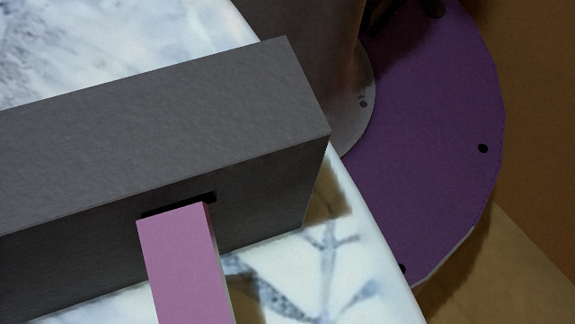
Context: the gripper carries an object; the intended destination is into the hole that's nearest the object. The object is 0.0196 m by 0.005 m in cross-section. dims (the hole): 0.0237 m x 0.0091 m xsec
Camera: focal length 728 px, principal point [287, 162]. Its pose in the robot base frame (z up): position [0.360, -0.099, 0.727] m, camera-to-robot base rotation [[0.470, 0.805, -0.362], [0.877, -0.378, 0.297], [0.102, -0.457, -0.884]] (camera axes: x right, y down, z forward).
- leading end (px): [171, 212]
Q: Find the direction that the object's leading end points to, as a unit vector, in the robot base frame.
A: [-0.96, 0.19, 0.22]
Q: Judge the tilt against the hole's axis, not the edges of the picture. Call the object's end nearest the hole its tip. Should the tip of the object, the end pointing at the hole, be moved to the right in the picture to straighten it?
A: No
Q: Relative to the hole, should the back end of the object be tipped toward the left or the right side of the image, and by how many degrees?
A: Toward the right side, 6 degrees
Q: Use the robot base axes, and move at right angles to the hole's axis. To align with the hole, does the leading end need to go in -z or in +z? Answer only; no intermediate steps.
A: -z
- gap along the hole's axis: 6.6 mm
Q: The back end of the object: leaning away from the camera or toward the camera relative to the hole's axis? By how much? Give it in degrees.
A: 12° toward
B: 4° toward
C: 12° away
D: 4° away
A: C
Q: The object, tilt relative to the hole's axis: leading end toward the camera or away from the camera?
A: toward
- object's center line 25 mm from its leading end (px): [192, 299]
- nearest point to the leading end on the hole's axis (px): [186, 226]
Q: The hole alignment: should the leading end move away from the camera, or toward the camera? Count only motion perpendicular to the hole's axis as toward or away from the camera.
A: away
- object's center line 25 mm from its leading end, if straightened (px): [200, 293]
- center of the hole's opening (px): [179, 207]
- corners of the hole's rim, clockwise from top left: [140, 213], [217, 189], [216, 201], [142, 225]
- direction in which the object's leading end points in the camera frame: [-0.26, -0.94, 0.20]
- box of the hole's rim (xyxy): [140, 189, 217, 225]
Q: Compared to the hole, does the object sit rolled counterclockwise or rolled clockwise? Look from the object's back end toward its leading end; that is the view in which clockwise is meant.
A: counterclockwise
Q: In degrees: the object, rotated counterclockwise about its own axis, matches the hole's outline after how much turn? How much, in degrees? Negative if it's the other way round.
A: -20
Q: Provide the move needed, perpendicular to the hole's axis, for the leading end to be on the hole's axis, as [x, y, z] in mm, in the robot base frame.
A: [0.4, 4.2, -14.2]
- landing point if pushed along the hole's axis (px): [164, 191]
